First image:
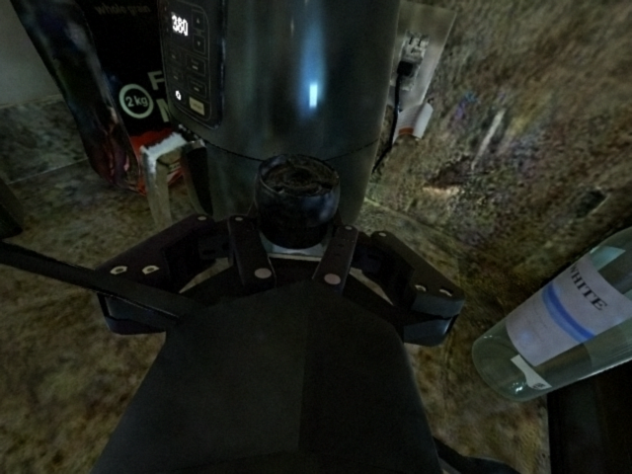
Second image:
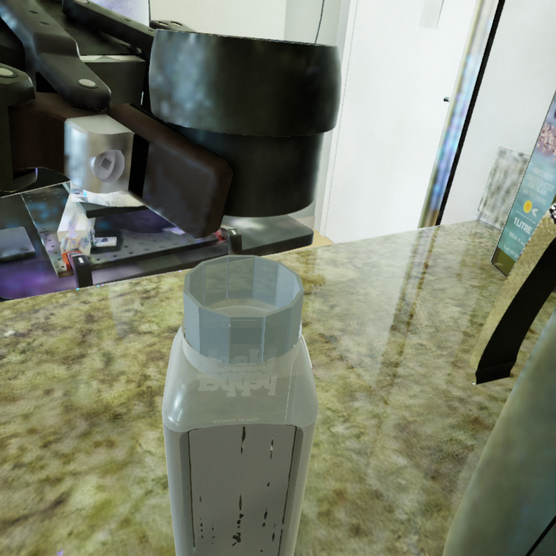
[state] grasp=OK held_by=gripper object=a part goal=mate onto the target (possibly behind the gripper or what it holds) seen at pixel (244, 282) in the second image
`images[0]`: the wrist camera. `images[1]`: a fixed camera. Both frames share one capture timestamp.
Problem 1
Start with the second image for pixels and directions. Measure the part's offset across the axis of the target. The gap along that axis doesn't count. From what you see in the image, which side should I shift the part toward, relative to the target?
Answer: The right
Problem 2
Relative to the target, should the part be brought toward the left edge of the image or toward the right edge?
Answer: It should be brought toward the right edge.
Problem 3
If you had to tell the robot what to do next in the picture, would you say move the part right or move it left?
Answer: I'd say move it right.
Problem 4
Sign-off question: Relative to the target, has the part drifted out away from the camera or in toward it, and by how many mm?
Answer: Out away from the camera, 7.6 mm
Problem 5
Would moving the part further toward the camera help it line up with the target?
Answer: Yes
